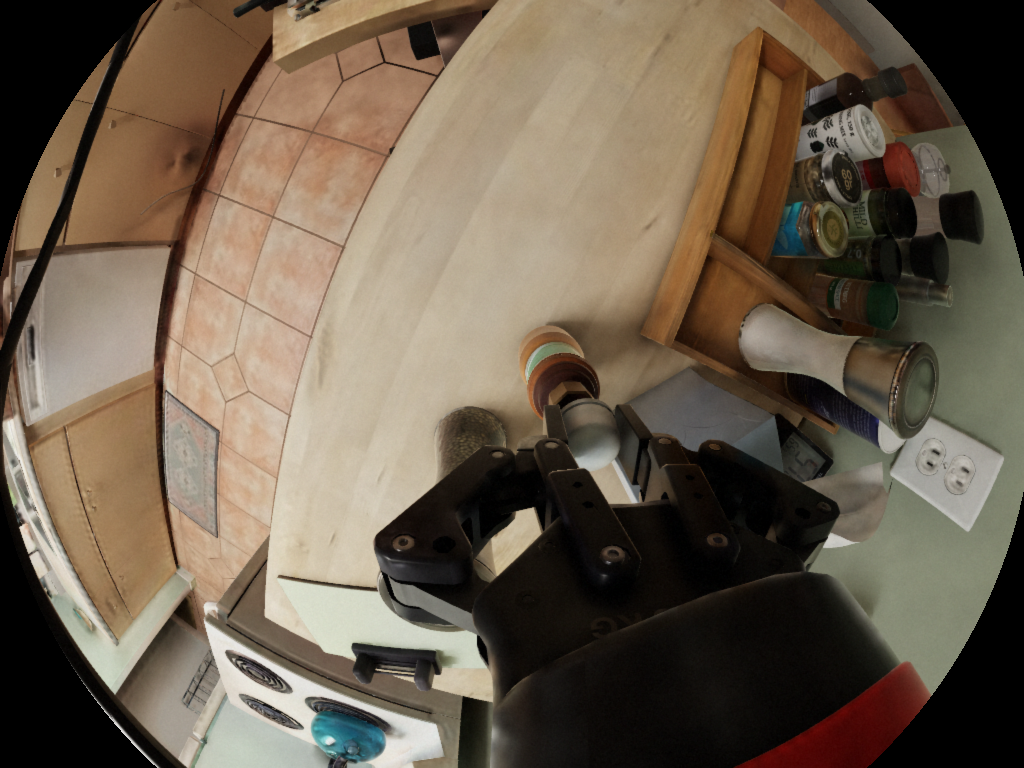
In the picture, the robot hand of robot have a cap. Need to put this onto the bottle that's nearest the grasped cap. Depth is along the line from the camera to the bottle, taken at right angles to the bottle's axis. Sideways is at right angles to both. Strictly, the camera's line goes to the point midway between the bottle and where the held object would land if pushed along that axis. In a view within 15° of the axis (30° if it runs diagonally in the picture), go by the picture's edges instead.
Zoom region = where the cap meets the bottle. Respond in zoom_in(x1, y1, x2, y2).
zoom_in(530, 360, 640, 470)
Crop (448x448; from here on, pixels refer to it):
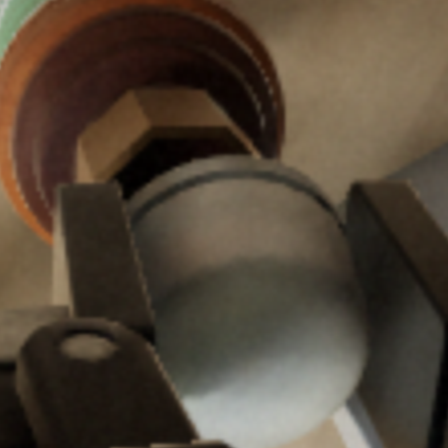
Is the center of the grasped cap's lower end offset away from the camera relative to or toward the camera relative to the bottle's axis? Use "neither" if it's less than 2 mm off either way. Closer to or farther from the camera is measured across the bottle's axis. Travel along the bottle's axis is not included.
Away
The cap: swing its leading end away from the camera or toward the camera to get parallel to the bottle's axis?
Away
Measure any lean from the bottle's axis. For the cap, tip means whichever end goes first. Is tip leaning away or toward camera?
toward
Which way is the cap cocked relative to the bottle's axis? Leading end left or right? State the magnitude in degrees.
Right, 7°
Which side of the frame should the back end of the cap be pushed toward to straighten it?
Right
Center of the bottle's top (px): [183, 215]
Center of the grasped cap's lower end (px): [222, 263]
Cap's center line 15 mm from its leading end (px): [243, 340]
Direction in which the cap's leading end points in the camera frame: [0.01, -0.47, 0.88]
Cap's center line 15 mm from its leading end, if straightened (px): [249, 316]
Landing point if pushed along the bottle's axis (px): [207, 235]
